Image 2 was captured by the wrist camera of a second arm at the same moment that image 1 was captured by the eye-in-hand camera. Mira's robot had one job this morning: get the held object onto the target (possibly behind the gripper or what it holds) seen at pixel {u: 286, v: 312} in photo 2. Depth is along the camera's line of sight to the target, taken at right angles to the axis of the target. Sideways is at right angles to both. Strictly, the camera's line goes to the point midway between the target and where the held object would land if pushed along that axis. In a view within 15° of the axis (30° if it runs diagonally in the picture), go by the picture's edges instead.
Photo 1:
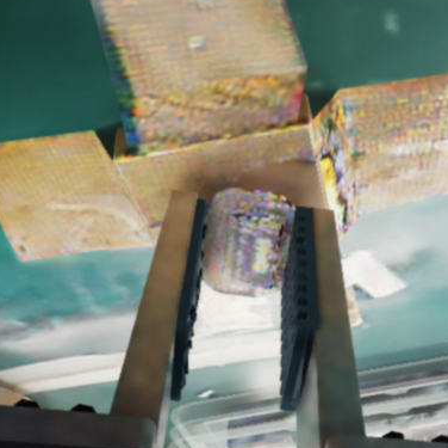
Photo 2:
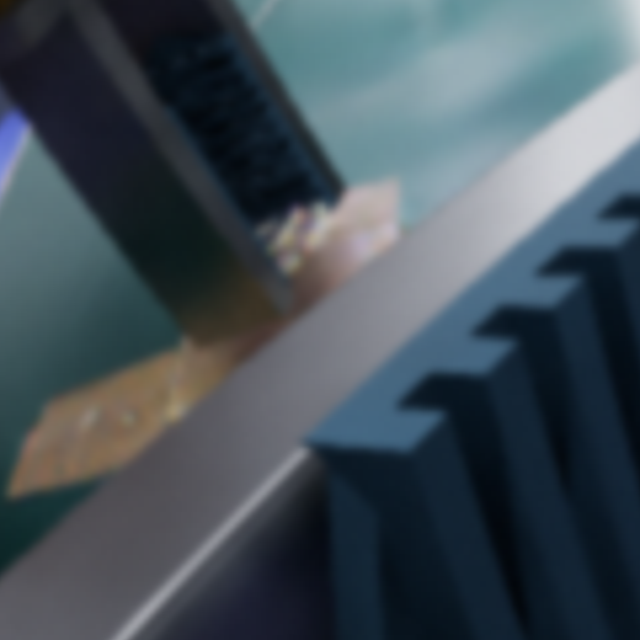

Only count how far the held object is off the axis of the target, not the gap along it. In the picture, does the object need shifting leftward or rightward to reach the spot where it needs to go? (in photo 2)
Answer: It needs shifting leftward.
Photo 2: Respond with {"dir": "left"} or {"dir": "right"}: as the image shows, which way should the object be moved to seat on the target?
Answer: {"dir": "left"}
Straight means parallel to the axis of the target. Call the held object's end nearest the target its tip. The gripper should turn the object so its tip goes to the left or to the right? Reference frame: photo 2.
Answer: So the tip goes to the left.
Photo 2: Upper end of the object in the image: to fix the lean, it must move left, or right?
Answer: right
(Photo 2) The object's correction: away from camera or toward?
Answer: Toward the camera.
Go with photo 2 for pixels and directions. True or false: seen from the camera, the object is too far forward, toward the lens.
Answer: False
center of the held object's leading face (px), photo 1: (248, 244)
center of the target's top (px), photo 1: (236, 214)
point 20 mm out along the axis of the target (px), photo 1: (239, 278)
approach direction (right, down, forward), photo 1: [-0.10, -0.77, 0.63]
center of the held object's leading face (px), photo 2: (268, 261)
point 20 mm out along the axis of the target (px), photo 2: (248, 221)
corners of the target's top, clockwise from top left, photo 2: (191, 288), (402, 217), (396, 339), (163, 419)
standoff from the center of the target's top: 10.0 mm
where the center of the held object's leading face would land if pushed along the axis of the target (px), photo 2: (287, 305)
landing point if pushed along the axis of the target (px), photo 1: (246, 213)
